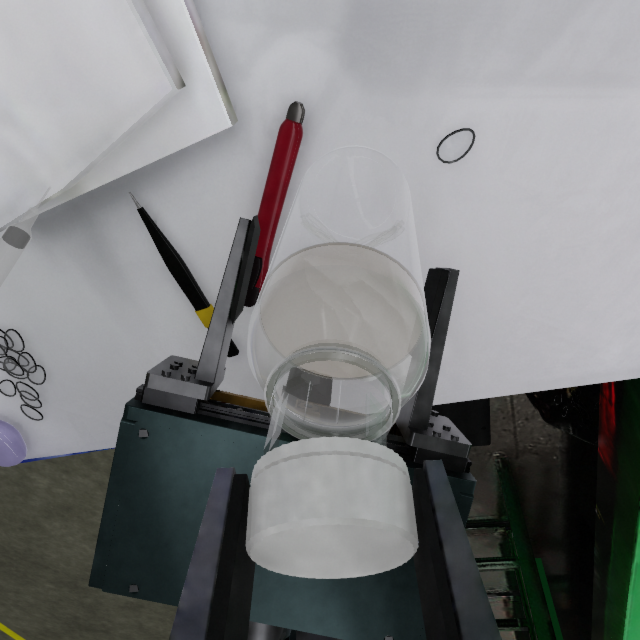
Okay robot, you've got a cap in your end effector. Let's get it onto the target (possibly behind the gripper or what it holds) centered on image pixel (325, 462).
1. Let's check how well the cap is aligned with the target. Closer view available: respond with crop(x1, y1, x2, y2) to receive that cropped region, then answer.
crop(210, 330, 500, 620)
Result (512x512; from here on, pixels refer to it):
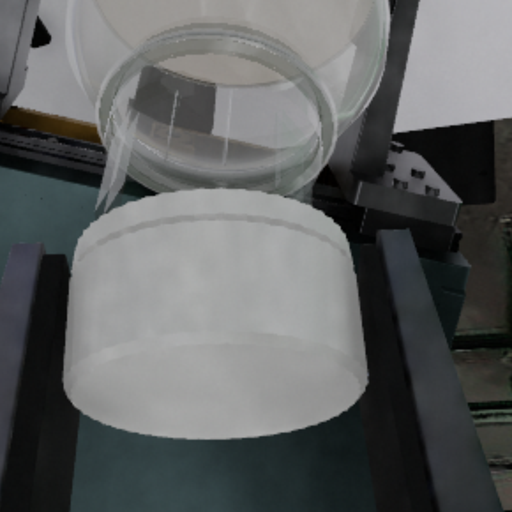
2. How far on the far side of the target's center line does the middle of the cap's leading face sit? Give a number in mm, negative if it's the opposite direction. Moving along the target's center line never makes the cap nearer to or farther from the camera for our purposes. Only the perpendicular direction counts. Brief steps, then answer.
Leading end at (211, 256), target at (203, 234)
Gap along the axis ≈ 6.8 mm
Pushed straight on, it lands at (215, 217)
Its miss has a component of 17.8 px to the near side
Scale that way ≈ 4.27 px/mm
Offset = 17.8 / 4.27 = 4.2 mm
=> -4.2
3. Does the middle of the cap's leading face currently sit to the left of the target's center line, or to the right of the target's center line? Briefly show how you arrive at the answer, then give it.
Leading end at (211, 256), target at (203, 234)
Gap along the axis ≈ 6.8 mm
Pushed straight on, it lands at (215, 217)
Its miss has a component of 10.4 px right
Scale that way ≈ 6.75 px/mm
Offset = 10.4 / 6.75 = 1.5 mm
=> right
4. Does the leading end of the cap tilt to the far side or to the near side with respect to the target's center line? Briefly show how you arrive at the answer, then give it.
Leading end at (211, 256)
10 mm back along its center line: (213, 328)
If it were straight, that would be at (205, 321)
The difference has a component of 7.5 px to the far side
At about 4.29 px/mm, that's 7.5 / 4.29 = 1.7 mm
Its back end leans asin(1.7 / 10) = 10° that way, so its leading end points to the near side
=> near side
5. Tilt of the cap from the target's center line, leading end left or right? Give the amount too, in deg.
7 degrees left
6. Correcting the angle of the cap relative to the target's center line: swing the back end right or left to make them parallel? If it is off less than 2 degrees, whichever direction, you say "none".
left
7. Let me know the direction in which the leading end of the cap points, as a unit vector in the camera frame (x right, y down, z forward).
[-0.01, -0.73, 0.69]
